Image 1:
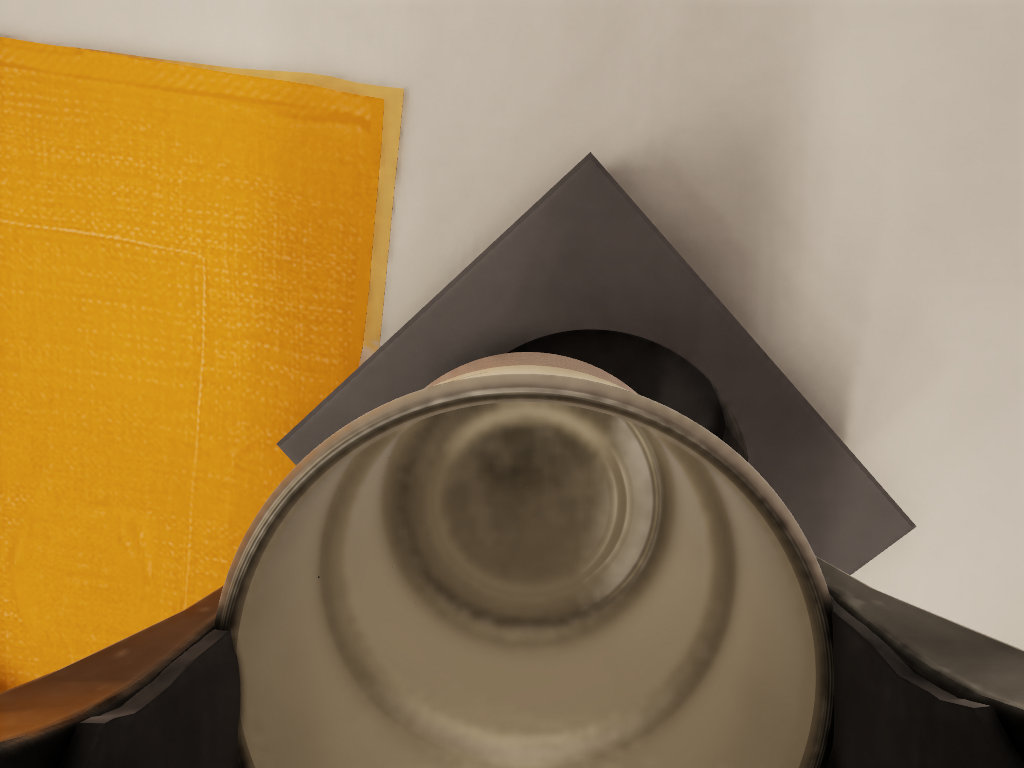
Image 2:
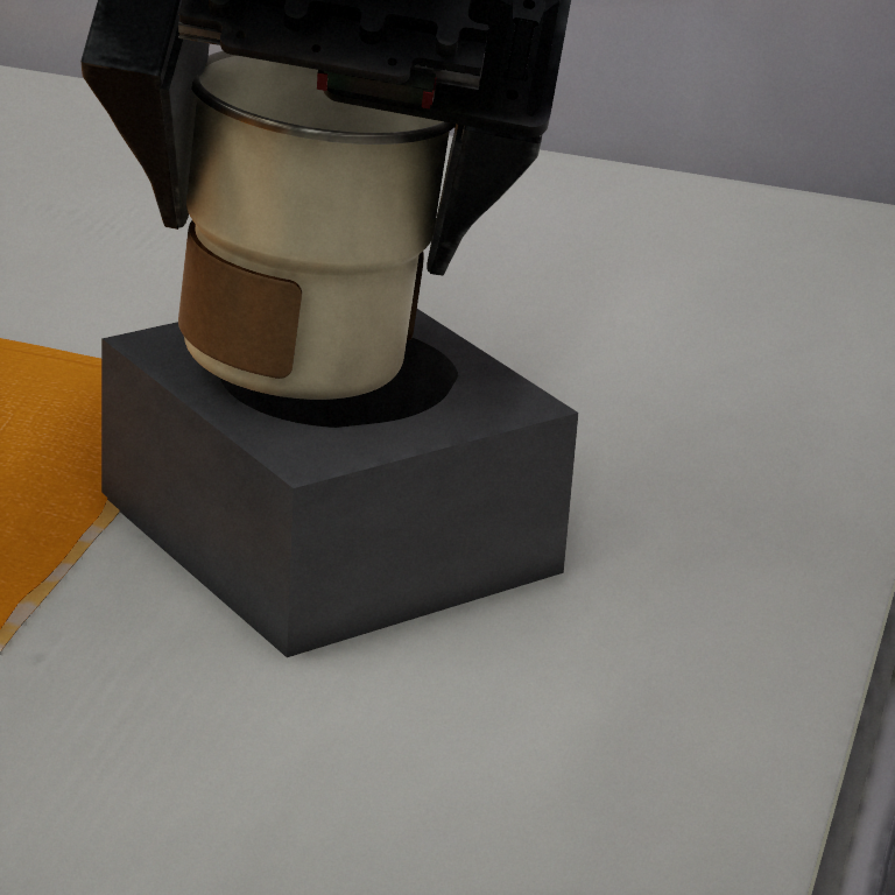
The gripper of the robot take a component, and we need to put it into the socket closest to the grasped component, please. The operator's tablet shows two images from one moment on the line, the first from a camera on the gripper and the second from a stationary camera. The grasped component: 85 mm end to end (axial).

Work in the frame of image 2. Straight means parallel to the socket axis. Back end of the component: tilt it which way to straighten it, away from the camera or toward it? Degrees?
Toward the camera, 2°

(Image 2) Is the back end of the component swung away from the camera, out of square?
Yes

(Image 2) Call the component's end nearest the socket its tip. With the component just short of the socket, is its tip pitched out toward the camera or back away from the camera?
Out toward the camera

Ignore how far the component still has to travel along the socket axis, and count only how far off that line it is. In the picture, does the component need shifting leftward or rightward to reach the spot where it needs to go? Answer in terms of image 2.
It needs shifting rightward.

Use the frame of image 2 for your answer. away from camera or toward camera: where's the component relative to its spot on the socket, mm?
toward camera, 0.6 mm

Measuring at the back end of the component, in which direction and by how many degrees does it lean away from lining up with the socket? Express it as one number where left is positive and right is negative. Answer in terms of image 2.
-5°

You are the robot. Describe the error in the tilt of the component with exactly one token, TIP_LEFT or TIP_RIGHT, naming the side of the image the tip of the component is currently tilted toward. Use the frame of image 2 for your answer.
TIP_LEFT

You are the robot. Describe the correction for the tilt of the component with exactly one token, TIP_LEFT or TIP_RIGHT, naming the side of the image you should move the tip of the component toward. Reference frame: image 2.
TIP_RIGHT
